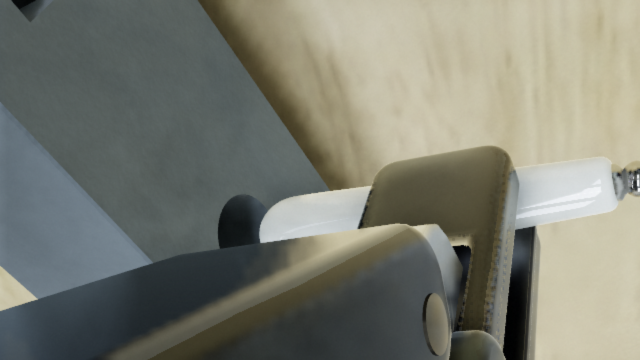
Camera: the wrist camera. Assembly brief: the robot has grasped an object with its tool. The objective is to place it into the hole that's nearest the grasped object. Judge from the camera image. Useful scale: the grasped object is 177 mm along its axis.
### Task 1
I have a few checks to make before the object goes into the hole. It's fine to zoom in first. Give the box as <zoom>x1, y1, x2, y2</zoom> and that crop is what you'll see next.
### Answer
<zoom>100, 70, 390, 360</zoom>
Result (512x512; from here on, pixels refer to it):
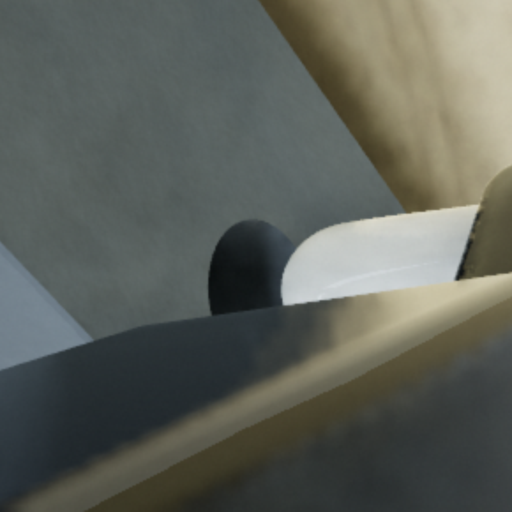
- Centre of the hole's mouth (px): (264, 300)
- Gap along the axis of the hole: 8.9 mm
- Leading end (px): (290, 297)
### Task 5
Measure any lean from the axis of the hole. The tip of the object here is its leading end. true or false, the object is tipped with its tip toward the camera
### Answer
true
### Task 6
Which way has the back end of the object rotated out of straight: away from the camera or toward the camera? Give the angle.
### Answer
Away from the camera, 6.9°
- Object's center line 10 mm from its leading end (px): (373, 285)
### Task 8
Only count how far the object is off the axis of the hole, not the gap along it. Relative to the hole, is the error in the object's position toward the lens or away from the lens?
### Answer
Toward the lens
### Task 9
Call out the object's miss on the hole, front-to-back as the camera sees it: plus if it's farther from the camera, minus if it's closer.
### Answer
-6.5 mm
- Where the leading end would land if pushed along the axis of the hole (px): (227, 308)
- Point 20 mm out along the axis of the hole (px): (409, 276)
